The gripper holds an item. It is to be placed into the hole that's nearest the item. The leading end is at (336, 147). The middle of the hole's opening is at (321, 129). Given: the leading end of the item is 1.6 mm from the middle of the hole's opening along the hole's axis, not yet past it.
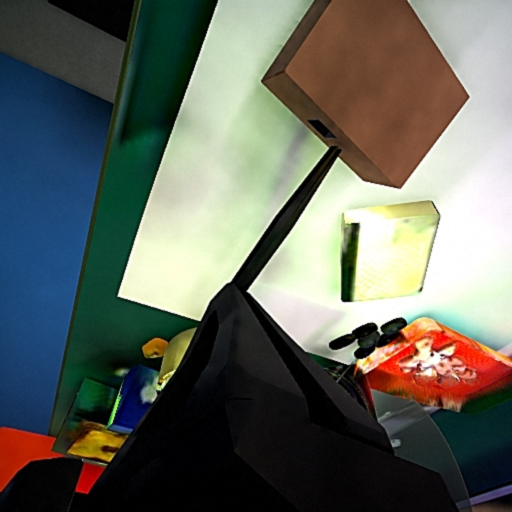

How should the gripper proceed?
Shift the item 9.3 mm to the left and 2.6 mm nearer to the camera. Then slide it straight in.
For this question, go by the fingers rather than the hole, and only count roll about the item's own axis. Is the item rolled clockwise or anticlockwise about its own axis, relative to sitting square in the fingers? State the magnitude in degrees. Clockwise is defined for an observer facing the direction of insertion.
Unclear from this view: somewhere between 30 degrees clockwise and 1 degree anticlockwise. A closer look or another angle would help.
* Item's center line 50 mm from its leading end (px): (266, 247)
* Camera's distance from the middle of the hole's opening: 14.0 cm
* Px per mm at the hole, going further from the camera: 0.8
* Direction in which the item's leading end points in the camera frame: [0.57, -0.81, -0.12]
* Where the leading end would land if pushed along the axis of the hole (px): (339, 144)
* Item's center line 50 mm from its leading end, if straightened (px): (265, 247)
